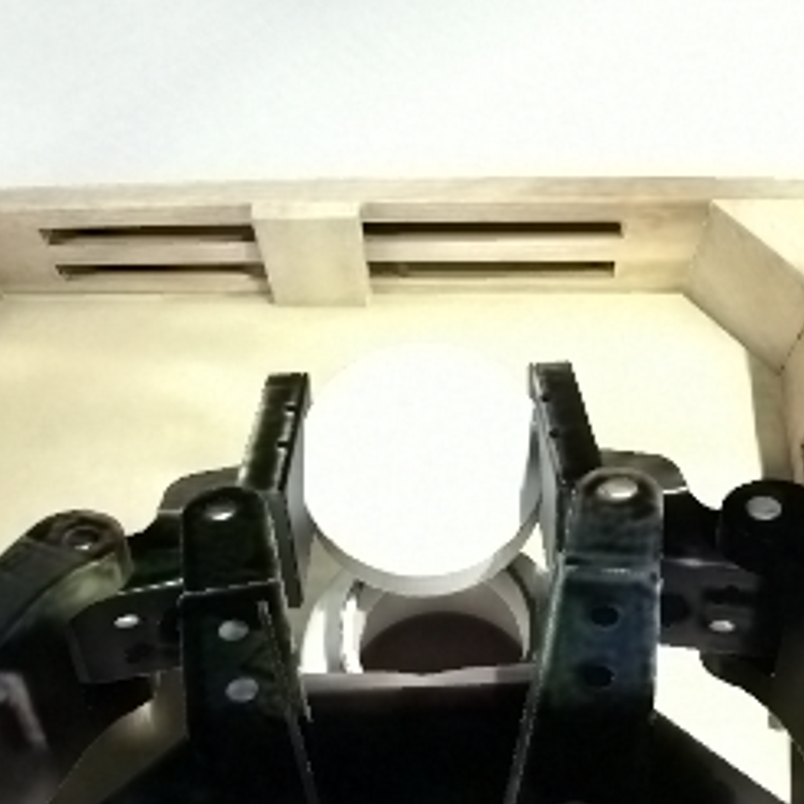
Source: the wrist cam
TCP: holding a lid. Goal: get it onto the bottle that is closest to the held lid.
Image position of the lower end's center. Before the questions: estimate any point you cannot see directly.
(423, 479)
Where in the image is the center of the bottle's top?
(440, 627)
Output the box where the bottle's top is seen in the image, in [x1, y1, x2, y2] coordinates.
[341, 534, 539, 725]
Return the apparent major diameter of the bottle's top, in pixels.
200 px
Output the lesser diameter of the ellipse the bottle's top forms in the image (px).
188 px
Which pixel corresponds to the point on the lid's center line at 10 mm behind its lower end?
(421, 456)
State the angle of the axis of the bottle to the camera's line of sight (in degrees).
14 deg
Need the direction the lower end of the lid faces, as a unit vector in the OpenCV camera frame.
[0.08, 0.52, 0.85]
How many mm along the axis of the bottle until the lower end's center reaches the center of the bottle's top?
Unclear when looking along the axis: about 3 to 22 mm. A side view would help.
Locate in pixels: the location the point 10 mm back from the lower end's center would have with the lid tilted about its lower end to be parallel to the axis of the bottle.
(421, 455)
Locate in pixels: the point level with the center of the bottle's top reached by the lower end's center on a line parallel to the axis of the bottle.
(427, 518)
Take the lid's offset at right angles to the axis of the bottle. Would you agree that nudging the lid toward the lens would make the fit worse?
No
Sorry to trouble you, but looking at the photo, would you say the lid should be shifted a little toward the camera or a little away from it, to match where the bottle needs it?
toward
